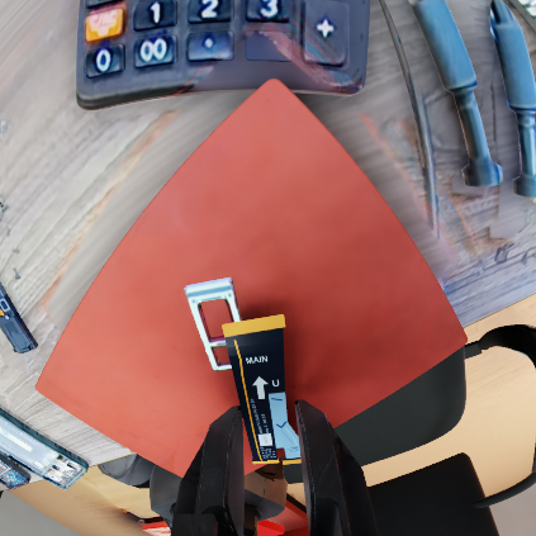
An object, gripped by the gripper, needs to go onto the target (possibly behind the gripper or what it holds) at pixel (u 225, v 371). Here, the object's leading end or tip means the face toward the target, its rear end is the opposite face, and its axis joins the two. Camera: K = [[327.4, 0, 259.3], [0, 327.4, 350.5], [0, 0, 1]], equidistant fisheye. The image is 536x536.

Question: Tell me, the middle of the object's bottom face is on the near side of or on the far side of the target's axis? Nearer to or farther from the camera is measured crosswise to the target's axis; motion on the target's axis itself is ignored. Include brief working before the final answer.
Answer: Leading end at (265, 412), target at (225, 371)
Gap along the axis ≈ 6.9 mm
Pushed straight on, it lands at (265, 399)
Its miss has a component of 25.1 px to the far side
Scale that way ≈ 1.82 px/mm
Offset = 25.1 / 1.82 = 13.8 mm
Final answer: Far side
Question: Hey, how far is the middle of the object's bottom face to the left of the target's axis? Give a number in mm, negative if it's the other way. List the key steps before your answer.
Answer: Leading end at (265, 412), target at (225, 371)
Gap along the axis ≈ 6.9 mm
Pushed straight on, it lands at (265, 399)
Its miss has a component of 41.5 px right
Scale that way ≈ 2.56 px/mm
Offset = 41.5 / 2.56 = 16.2 mm
Final answer: -16.2
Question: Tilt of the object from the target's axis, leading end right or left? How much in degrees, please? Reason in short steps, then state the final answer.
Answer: Leading end at (265, 412)
10 mm back along its center line: (265, 433)
If it were straight, that would be at (265, 432)
The difference has a component of 0.5 px right
At about 2.69 px/mm, that's 0.5 / 2.69 = 0.2 mm
Its rear end leans asin(0.2 / 10) = 1° that way, so its leading end points left
Final answer: 1 degree left
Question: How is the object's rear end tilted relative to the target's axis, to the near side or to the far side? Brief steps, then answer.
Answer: Leading end at (265, 412)
10 mm back along its center line: (265, 433)
If it were straight, that would be at (265, 432)
The difference has a component of 1.4 px to the far side
At about 1.63 px/mm, that's 1.4 / 1.63 = 0.9 mm
Its rear end leans asin(0.9 / 10) = 5° that way, so its leading end points to the near side
Final answer: Far side
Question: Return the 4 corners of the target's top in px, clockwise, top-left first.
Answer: (273, 73), (473, 341), (210, 491), (31, 390)
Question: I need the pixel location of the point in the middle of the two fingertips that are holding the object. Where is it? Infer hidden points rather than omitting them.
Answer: (268, 407)
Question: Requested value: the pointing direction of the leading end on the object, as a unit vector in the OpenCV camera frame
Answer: [0.00, -0.69, 0.73]
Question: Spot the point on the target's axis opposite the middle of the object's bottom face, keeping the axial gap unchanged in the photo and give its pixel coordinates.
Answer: (223, 384)
